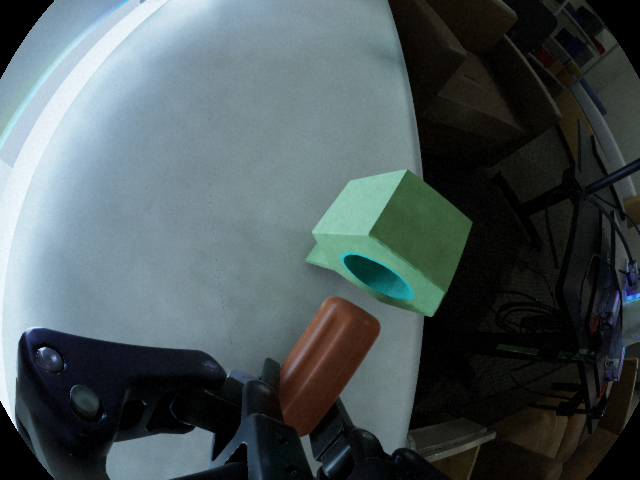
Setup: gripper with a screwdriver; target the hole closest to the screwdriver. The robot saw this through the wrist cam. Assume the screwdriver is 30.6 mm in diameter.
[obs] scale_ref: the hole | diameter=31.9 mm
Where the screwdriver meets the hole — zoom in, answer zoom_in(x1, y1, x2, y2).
zoom_in(240, 150, 510, 420)
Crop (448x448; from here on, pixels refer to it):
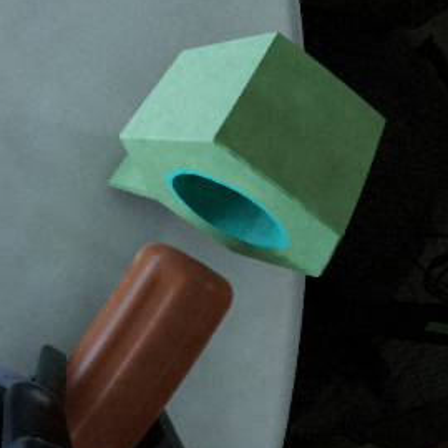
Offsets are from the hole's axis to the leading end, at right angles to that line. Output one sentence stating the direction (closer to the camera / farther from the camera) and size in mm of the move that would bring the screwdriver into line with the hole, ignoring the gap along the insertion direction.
Move it 18.3 mm closer to the camera.
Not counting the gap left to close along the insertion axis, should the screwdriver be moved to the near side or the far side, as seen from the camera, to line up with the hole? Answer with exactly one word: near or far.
near
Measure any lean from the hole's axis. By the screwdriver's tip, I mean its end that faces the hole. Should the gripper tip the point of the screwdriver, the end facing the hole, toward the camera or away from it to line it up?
Away from it
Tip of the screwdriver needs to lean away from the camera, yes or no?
Yes
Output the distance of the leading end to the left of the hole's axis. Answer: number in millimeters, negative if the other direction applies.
0.3
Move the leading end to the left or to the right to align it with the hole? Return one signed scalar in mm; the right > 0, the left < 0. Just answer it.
0.3
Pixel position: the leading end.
(194, 262)
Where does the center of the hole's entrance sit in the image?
(226, 212)
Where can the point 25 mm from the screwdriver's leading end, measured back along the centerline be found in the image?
(147, 337)
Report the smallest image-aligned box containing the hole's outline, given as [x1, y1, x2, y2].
[171, 173, 283, 246]
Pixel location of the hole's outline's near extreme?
(238, 192)
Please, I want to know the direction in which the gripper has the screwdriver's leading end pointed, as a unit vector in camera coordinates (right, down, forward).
[0.54, -0.80, 0.25]
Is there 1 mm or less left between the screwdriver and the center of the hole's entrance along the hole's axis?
no
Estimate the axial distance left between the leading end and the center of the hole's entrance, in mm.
11.6
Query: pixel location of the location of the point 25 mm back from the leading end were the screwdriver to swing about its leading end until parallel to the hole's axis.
(145, 337)
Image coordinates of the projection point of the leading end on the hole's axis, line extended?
(202, 252)
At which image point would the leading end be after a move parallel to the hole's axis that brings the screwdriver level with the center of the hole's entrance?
(214, 229)
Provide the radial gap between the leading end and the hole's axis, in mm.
18.3
